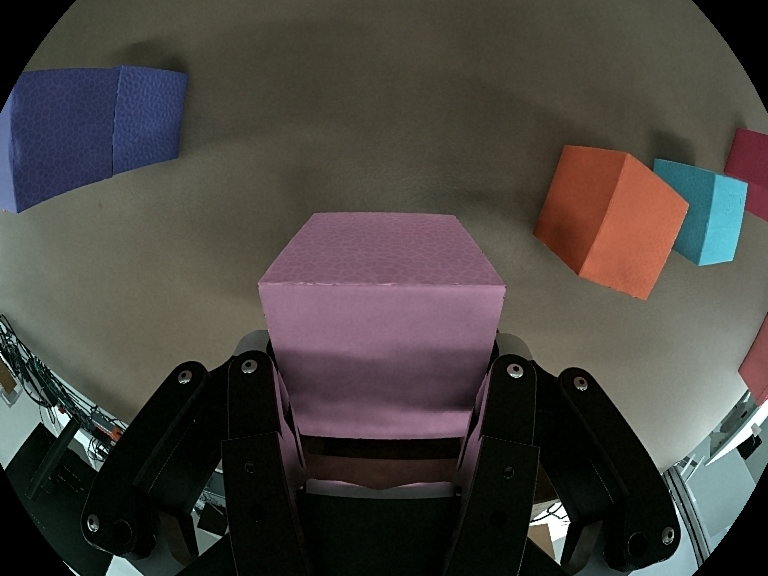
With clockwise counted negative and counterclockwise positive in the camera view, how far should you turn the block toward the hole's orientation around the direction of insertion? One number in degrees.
-2°
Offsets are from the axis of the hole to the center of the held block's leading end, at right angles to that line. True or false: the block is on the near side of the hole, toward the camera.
False
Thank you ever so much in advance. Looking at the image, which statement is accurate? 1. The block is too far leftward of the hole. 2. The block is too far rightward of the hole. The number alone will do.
1
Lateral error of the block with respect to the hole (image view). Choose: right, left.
Left
